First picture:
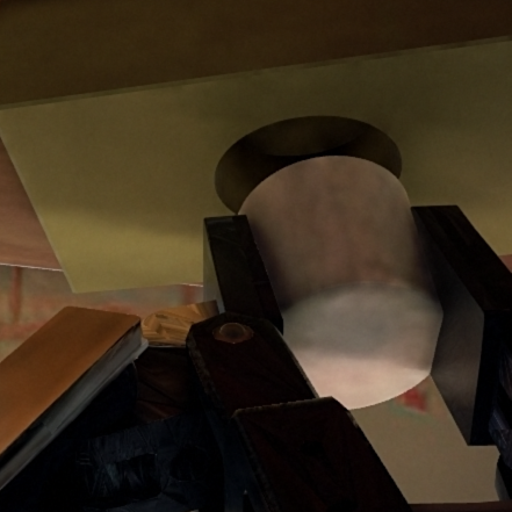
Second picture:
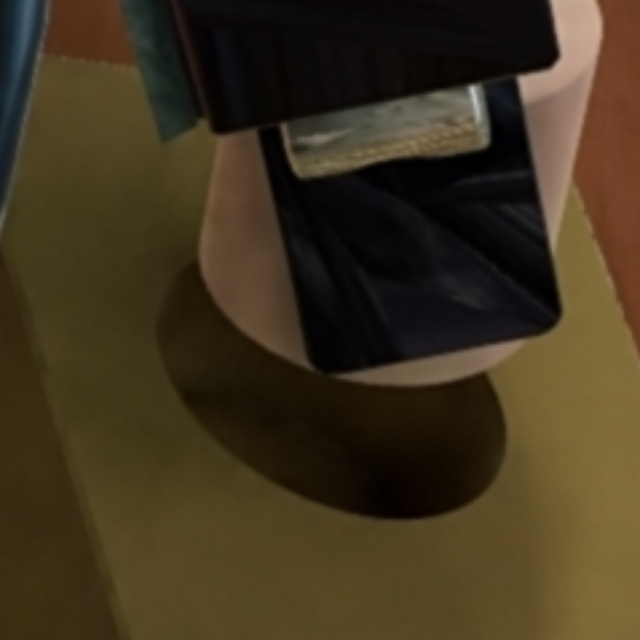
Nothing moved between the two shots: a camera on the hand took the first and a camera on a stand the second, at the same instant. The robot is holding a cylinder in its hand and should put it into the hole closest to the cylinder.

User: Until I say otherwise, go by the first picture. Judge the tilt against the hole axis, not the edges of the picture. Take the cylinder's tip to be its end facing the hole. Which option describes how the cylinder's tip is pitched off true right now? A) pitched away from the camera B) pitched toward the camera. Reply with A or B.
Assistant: A

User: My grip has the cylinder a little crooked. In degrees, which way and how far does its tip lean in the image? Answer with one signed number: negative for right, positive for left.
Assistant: 6°

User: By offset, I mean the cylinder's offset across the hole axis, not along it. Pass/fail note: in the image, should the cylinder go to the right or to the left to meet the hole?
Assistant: To the left
